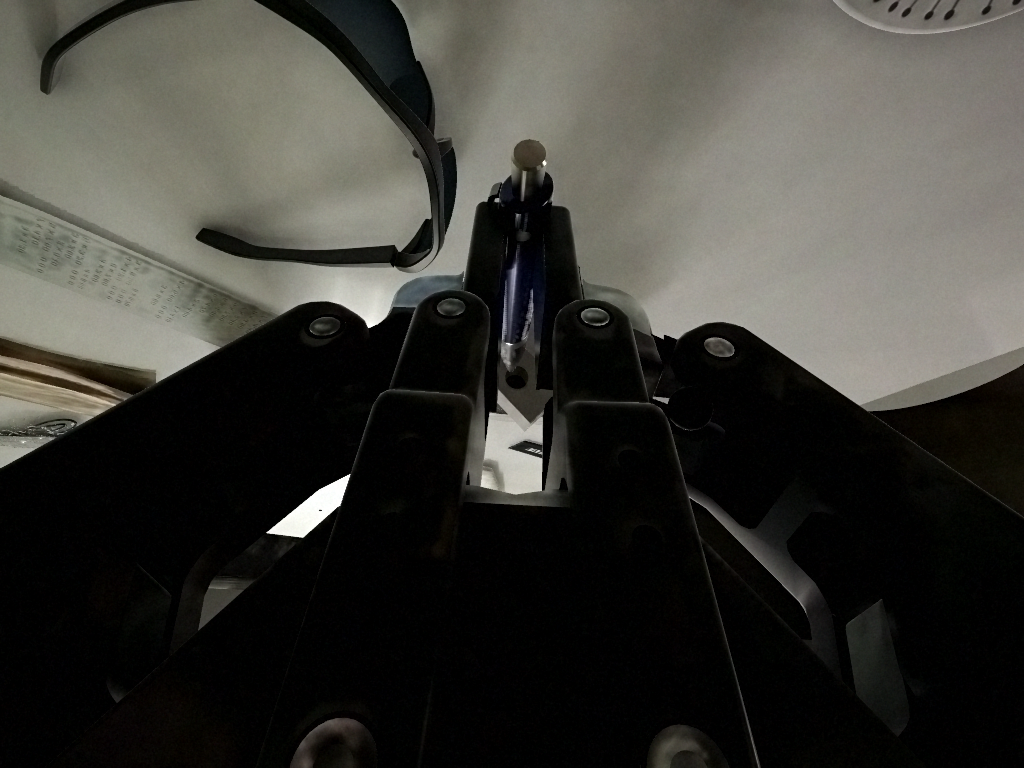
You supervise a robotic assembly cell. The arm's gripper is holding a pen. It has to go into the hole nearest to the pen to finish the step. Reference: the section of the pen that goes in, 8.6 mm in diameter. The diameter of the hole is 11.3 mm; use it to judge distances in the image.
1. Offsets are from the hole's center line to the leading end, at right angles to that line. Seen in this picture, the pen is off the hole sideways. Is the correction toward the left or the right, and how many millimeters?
Toward the right, 4 mm
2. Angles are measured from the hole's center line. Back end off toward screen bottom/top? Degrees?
Toward screen top, 3.5°
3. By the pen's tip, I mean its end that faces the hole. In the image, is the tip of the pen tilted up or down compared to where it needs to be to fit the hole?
down
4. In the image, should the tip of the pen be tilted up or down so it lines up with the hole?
up
